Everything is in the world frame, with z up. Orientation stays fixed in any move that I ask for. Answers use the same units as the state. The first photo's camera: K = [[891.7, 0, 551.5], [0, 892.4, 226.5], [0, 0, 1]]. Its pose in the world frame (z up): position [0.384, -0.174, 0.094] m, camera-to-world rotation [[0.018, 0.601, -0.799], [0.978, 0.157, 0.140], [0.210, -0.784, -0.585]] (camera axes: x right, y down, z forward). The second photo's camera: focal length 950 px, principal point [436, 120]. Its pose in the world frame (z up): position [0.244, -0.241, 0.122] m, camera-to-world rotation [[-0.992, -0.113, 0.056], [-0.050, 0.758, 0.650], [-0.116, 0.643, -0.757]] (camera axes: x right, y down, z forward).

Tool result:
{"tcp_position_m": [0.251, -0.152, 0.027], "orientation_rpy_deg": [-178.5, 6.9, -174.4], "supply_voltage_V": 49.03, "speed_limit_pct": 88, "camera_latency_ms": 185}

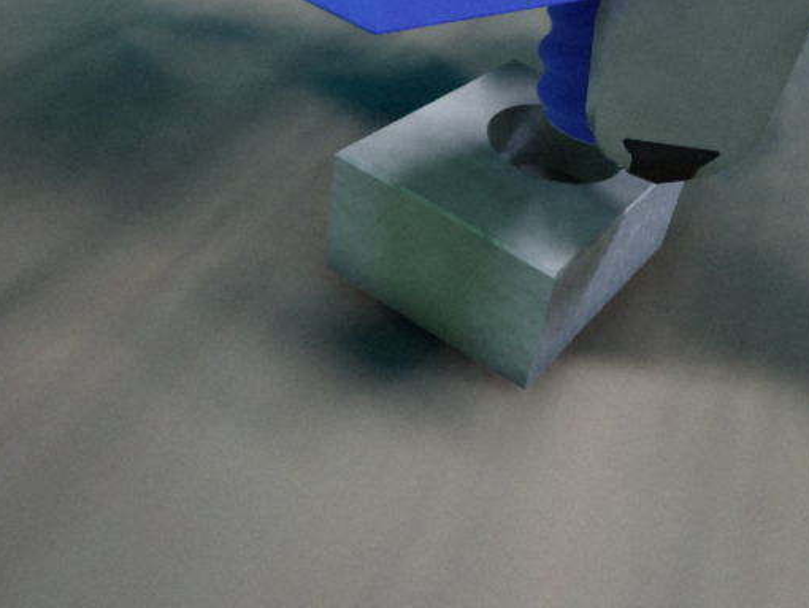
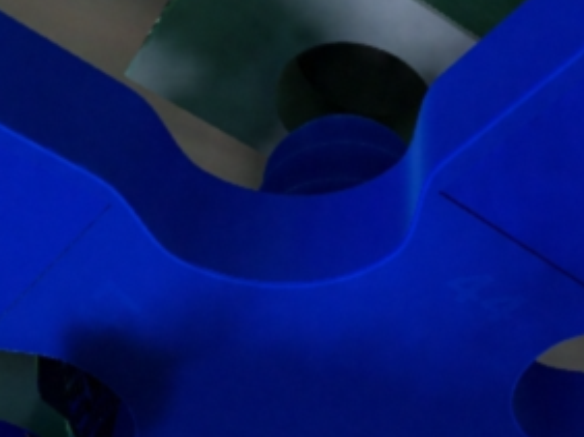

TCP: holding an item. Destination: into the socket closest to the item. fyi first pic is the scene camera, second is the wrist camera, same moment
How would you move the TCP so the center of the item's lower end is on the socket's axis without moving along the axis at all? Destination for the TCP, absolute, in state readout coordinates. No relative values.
[0.251, -0.157, 0.027]
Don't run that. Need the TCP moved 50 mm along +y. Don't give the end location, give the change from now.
[0.000, 0.050, 0.000]
